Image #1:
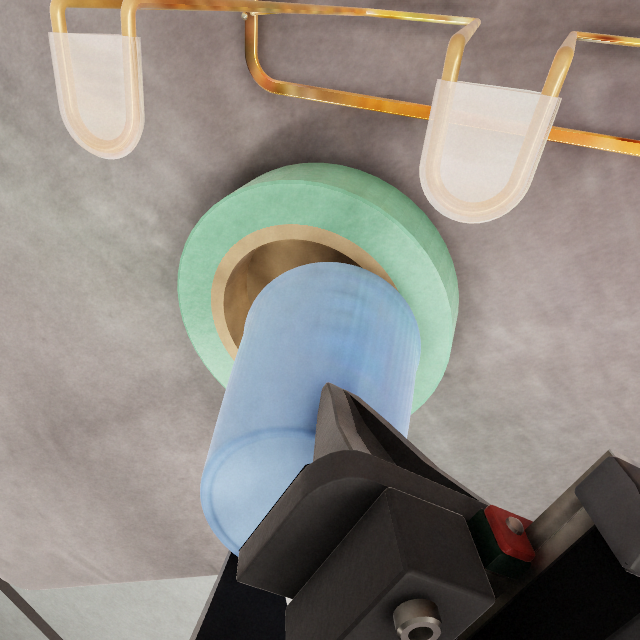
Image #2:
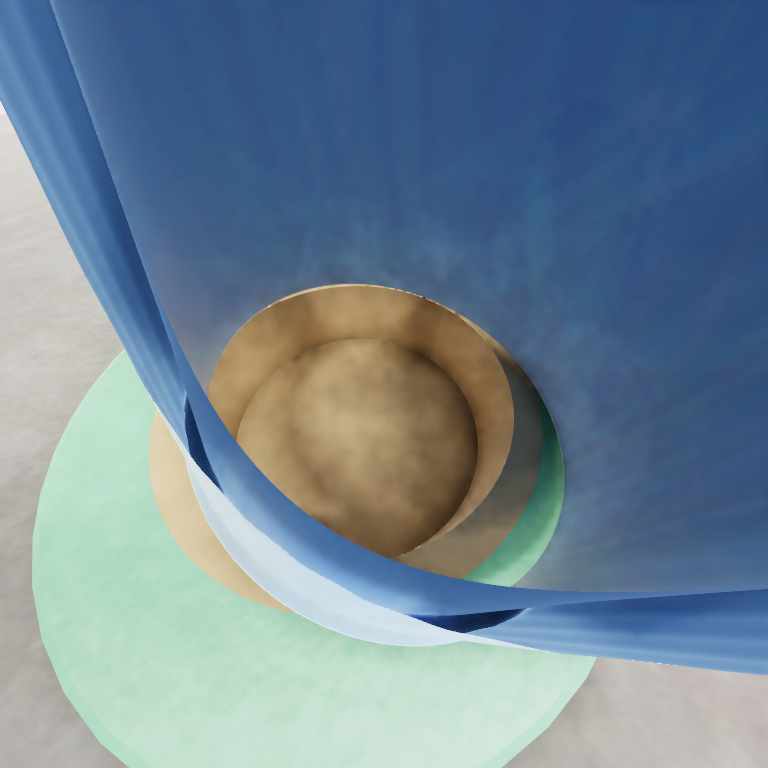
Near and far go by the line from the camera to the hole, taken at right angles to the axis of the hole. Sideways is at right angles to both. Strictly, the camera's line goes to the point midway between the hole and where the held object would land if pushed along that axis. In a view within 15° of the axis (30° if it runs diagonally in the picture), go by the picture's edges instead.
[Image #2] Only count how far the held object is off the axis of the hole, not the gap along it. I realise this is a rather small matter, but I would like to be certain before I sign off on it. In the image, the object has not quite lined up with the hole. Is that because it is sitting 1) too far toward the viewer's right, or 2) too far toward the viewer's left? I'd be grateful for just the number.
1
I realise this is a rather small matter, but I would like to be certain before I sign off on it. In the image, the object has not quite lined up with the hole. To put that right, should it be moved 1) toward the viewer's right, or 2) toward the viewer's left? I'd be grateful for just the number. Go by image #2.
2
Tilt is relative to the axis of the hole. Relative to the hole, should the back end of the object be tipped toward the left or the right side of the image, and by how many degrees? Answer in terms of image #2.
Toward the left side, 13 degrees
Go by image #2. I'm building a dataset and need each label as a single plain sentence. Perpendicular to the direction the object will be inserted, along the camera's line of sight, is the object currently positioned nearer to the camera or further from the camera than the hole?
It is positioned nearer to the camera.
